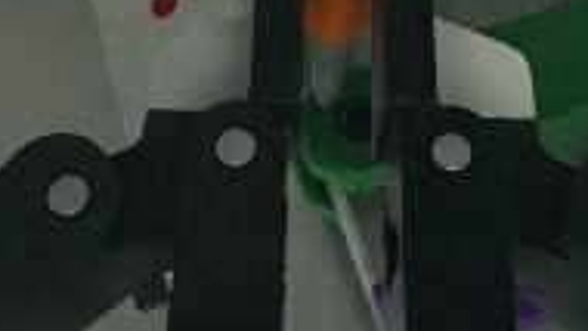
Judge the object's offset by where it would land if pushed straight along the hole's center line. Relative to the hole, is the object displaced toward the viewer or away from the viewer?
Away from the viewer

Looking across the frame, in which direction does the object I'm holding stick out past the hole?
To the left.

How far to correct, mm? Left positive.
-7.4 mm
